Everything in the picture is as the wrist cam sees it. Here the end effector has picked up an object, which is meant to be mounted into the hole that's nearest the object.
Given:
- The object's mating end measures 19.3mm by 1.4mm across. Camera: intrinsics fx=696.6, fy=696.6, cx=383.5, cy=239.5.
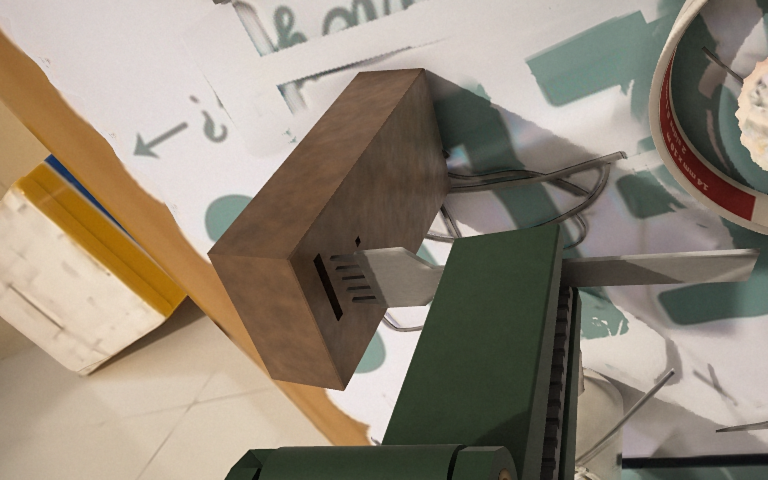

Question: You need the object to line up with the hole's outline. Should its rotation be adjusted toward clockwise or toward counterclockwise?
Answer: It should be adjusted toward clockwise.

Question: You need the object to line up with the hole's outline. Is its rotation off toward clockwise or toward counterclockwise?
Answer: It's off toward counterclockwise.

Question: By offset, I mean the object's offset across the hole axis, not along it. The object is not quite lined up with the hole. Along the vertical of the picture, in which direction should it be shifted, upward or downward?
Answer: Downward

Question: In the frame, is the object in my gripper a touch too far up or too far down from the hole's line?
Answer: up

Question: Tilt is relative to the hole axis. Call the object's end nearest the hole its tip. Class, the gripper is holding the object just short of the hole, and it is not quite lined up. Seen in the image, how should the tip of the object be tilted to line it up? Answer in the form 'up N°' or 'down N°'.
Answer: up 5.8°

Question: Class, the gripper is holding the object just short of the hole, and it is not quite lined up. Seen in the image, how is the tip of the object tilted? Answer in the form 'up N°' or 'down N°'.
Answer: down 5.8°

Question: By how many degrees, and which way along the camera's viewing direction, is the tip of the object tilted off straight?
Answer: 4.8° away from the camera

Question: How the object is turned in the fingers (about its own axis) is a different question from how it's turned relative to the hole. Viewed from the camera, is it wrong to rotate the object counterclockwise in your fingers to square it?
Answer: Yes

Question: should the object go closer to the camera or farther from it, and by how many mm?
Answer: closer to the camera, 3 mm
